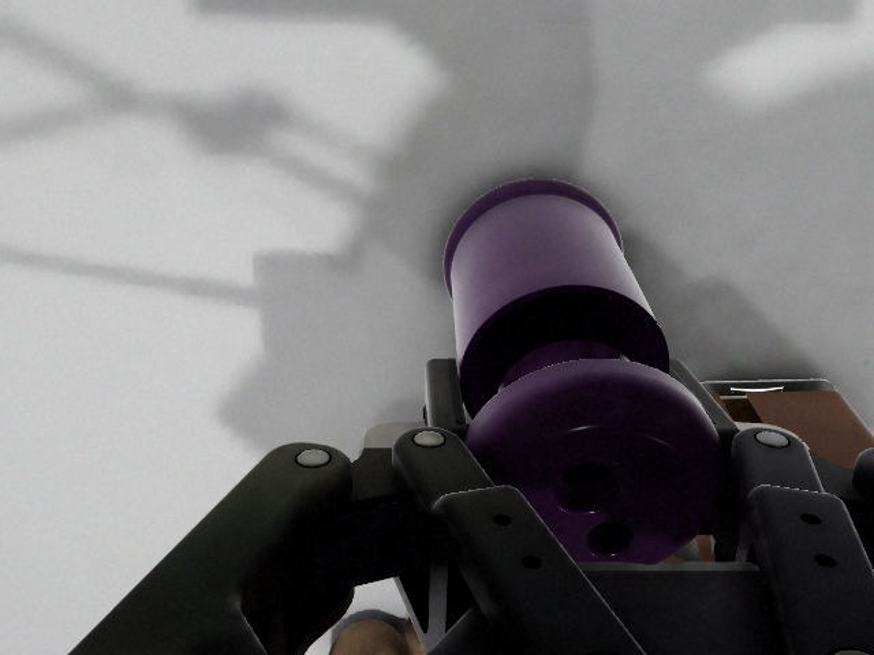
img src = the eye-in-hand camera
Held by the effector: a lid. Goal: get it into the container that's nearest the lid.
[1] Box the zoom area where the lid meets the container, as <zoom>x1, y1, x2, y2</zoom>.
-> <zoom>420, 210, 770, 560</zoom>
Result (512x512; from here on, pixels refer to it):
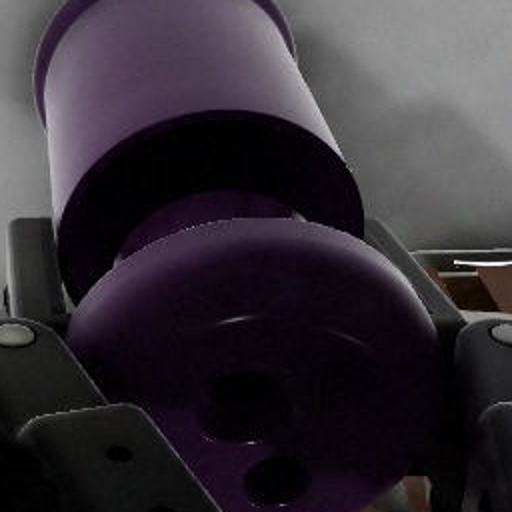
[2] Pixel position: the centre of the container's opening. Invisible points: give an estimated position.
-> x=210, y=245
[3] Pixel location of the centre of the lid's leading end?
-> x=217, y=279
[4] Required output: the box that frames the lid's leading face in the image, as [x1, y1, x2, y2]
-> [111, 190, 324, 358]
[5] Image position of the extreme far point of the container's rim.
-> x=239, y=350
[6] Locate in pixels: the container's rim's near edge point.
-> x=177, y=125
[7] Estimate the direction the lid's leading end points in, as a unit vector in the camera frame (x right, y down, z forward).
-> [-0.02, -0.53, 0.84]
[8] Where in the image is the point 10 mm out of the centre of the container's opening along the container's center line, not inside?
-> x=222, y=288
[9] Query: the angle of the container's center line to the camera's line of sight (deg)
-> 36°
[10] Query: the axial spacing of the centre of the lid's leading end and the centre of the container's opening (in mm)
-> 4.3 mm
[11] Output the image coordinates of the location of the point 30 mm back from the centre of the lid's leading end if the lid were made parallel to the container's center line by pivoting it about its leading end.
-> x=260, y=436
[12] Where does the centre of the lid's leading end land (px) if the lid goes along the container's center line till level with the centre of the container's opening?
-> x=212, y=260
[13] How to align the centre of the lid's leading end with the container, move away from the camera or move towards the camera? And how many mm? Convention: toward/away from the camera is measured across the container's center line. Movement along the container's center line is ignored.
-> towards, 2.6 mm
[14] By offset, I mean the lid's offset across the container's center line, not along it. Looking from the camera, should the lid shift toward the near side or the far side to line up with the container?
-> Near side
